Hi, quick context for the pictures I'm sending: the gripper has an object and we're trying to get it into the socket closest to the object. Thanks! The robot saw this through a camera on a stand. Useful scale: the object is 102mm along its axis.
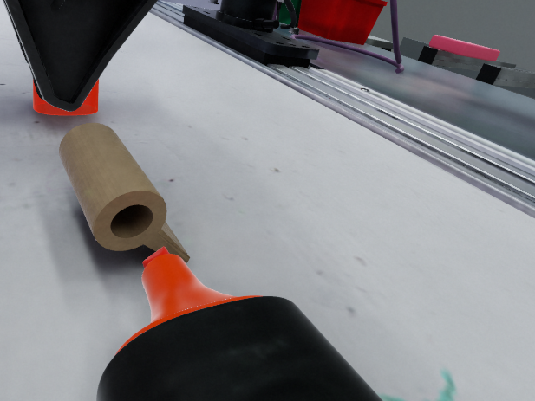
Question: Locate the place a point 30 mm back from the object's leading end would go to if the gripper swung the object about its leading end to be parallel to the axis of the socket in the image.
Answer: (238, 399)

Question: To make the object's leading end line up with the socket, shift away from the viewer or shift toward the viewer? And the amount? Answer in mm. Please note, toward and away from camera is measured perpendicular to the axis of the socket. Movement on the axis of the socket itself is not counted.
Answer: away, 2 mm

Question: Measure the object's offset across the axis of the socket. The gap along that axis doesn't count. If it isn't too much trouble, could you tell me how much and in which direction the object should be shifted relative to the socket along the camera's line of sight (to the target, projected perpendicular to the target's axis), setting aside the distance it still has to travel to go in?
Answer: 2 mm away from the camera

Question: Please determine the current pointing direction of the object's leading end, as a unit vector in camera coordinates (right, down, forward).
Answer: [-0.48, -0.29, 0.83]

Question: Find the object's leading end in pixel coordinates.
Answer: (154, 254)

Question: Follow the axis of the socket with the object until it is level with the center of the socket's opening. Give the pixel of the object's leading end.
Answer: (131, 215)

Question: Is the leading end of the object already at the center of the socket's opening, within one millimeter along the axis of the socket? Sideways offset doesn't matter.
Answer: no

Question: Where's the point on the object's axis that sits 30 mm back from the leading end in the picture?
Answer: (221, 374)

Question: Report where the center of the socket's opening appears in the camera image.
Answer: (132, 221)

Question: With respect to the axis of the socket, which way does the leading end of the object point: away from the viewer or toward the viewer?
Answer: away

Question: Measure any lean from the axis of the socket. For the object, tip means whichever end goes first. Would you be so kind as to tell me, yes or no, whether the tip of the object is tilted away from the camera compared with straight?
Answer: Yes

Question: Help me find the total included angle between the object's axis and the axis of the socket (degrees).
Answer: 15°
